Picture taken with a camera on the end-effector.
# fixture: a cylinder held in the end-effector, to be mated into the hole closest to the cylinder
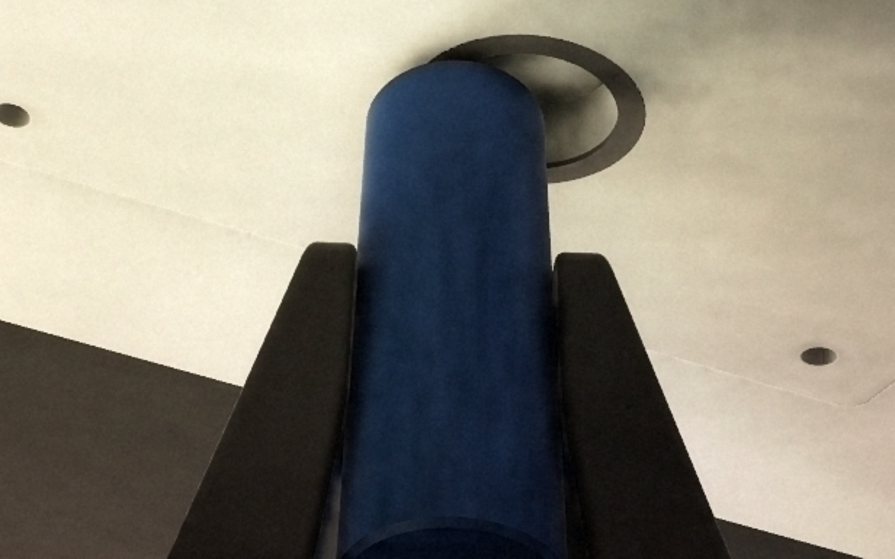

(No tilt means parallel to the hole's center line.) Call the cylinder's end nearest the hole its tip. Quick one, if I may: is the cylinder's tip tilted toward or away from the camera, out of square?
Away

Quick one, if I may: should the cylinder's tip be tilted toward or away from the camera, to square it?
Toward
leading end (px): (454, 125)

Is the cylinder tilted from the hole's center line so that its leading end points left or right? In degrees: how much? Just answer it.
4° left

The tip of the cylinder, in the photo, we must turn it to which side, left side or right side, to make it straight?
right

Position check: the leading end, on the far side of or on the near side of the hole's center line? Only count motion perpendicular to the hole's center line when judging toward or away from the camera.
near side
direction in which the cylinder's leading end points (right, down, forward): [0.05, -0.65, 0.76]
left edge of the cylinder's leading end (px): (366, 121)
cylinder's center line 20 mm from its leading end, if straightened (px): (435, 309)
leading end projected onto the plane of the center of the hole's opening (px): (457, 103)
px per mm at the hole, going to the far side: 6.7
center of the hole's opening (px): (525, 113)
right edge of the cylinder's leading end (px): (543, 129)
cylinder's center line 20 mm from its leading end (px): (453, 285)
